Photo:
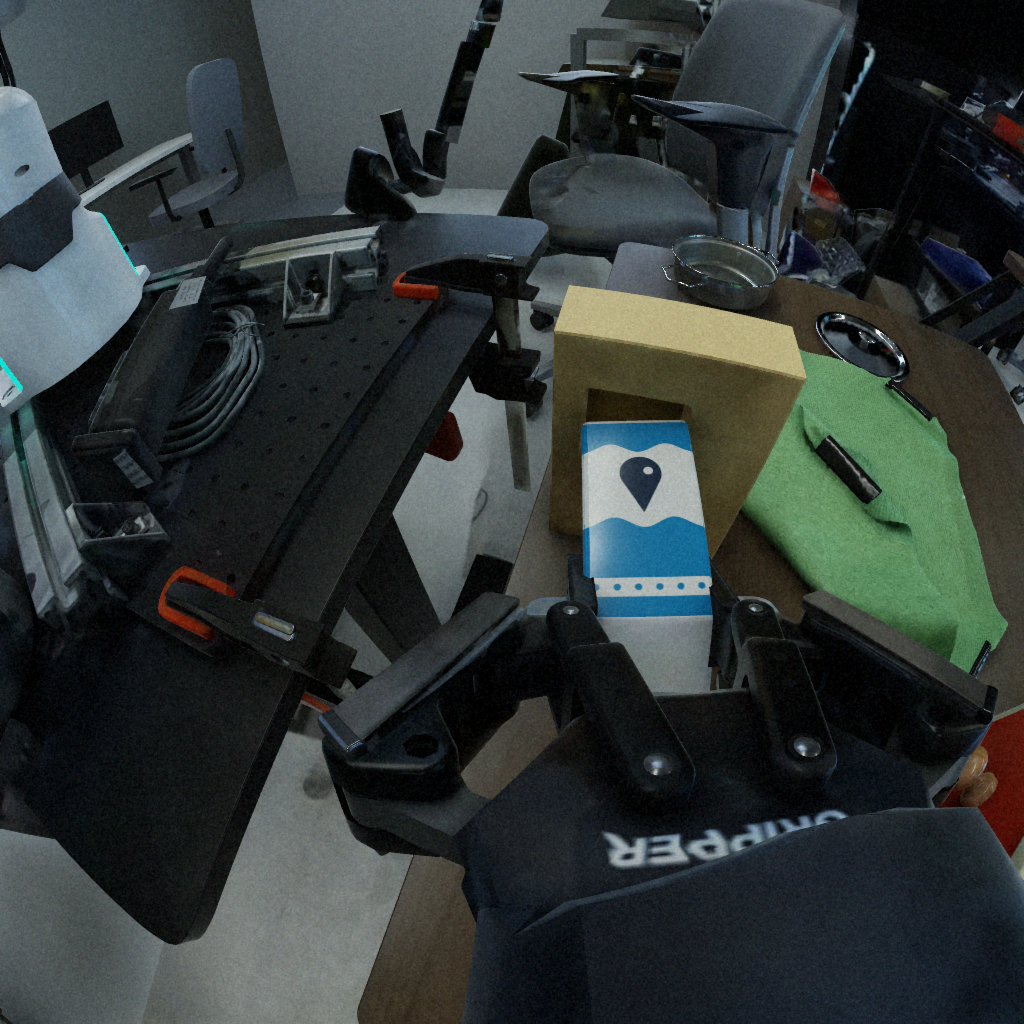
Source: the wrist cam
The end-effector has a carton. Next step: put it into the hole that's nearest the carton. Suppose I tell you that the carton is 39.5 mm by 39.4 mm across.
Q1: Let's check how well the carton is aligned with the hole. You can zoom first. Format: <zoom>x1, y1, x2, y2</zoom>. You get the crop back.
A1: <zoom>390, 310, 900, 820</zoom>
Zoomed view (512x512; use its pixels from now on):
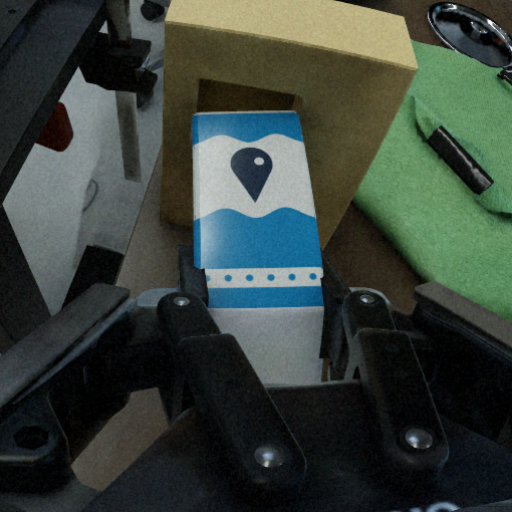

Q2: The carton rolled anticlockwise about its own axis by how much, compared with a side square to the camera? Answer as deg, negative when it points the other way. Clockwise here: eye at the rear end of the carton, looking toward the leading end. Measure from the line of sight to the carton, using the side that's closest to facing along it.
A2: -5

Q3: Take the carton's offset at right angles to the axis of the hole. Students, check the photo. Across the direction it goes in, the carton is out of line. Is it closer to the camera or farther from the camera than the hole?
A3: Farther

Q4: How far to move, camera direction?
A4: 6.3 mm toward the camera.
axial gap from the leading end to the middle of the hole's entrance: 3.6 mm
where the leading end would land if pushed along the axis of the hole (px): (244, 136)
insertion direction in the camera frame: [0.24, -0.81, 0.54]
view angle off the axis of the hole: 46°
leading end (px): (243, 142)
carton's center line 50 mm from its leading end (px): (252, 257)

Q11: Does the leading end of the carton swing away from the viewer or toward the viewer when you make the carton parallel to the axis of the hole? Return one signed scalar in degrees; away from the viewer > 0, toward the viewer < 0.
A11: 2

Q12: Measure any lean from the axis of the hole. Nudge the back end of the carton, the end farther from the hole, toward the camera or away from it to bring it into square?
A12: Toward the camera

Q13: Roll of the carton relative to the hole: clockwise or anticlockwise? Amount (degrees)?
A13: anticlockwise, 7°

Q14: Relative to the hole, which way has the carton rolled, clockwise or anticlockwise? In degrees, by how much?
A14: anticlockwise, 7°
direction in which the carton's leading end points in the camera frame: [0.08, -0.84, 0.54]
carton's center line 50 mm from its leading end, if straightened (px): (228, 253)

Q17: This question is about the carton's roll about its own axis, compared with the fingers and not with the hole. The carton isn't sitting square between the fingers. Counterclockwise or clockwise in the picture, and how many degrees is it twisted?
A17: Counterclockwise, 6°

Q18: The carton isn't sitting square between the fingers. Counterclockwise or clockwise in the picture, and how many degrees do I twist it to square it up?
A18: Clockwise, 6°
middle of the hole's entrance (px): (242, 124)
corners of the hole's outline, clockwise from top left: (195, 77), (304, 96), (282, 166), (188, 149)
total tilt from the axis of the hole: 10°
